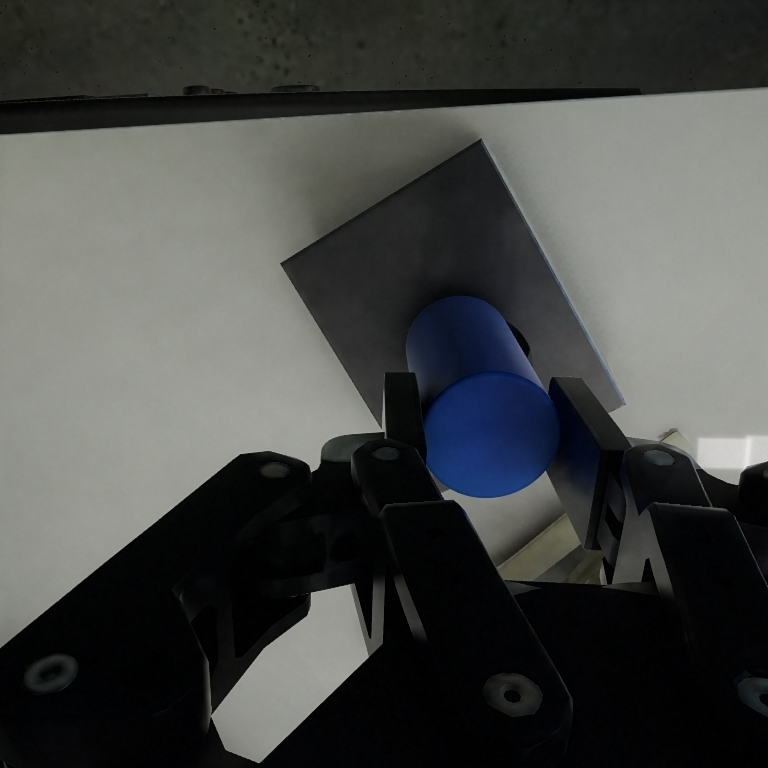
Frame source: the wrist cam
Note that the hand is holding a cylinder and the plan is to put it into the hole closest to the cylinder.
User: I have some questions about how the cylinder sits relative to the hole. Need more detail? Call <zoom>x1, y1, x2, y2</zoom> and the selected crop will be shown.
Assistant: <zoom>370, 210, 620, 460</zoom>
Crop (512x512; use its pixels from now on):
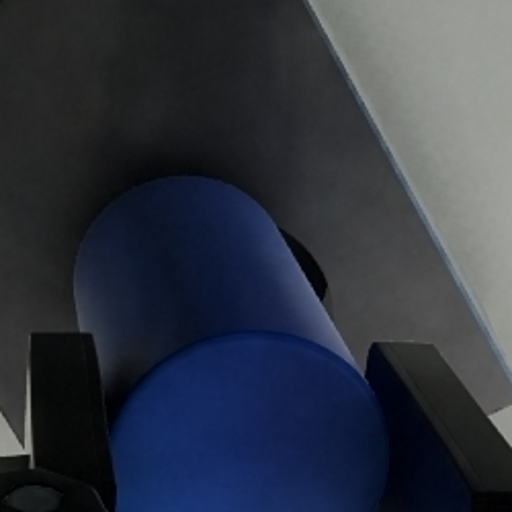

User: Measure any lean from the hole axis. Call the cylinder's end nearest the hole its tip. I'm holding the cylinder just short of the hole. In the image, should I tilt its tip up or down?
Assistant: Down

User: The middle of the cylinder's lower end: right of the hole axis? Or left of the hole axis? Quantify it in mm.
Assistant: Left, 6.0 mm

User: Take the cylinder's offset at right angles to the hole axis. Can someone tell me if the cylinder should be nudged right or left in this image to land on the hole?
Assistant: It should be nudged right.

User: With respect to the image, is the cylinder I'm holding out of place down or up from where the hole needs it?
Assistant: up

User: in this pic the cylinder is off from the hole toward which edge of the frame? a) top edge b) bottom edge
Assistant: a

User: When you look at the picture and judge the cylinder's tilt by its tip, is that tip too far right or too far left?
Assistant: The tip is too far left.

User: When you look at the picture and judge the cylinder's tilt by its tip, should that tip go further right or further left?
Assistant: The tip should go further right.

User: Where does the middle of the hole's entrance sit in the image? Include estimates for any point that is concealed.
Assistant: [223, 320]

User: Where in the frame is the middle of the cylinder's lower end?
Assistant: [180, 278]

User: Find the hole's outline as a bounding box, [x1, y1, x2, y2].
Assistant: [115, 213, 333, 422]

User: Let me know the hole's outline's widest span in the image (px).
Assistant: 218 px

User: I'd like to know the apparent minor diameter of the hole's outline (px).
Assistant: 208 px

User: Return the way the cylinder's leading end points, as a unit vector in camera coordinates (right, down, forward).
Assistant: [-0.02, -0.38, 0.93]

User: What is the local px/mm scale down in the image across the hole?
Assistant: 6.8

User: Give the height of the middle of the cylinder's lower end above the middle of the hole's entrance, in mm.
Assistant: 3.1 mm

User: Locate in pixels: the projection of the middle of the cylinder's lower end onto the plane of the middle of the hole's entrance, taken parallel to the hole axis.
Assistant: [181, 273]
